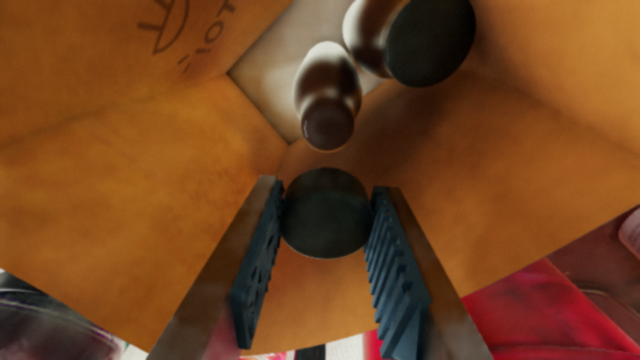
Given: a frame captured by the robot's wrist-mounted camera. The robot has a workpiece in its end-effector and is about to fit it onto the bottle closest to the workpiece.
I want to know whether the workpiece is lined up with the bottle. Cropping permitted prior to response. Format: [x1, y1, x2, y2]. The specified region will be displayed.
[210, 80, 430, 300]
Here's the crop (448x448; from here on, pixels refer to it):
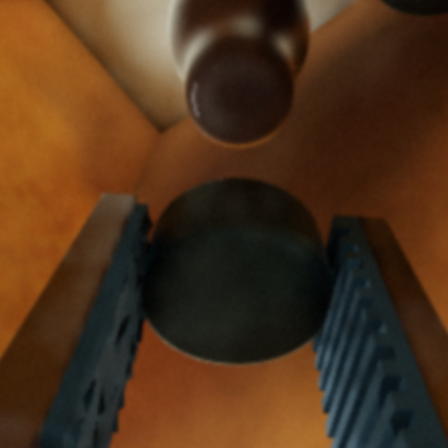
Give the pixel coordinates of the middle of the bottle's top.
[238, 104]
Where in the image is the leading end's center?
[236, 247]
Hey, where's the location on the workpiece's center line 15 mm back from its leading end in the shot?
[237, 307]
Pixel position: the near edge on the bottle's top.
[239, 58]
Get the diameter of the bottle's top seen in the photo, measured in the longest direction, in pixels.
92 px
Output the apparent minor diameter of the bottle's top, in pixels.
86 px
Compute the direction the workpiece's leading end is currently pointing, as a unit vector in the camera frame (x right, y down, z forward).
[0.01, -0.57, 0.82]
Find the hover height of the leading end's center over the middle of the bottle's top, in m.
0.034 m
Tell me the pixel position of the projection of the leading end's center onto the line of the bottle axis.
[237, 185]
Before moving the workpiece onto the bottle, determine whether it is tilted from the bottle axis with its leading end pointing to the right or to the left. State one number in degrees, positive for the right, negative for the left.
-1
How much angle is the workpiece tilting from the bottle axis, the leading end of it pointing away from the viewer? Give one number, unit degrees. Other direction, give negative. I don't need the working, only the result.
1
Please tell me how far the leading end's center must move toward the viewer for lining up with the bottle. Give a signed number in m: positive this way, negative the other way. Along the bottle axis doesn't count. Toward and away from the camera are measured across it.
0.014
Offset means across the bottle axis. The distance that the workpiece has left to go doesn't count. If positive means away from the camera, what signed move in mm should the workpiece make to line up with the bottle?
-14 mm
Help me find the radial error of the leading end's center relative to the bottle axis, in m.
0.014 m
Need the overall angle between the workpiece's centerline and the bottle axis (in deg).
2°
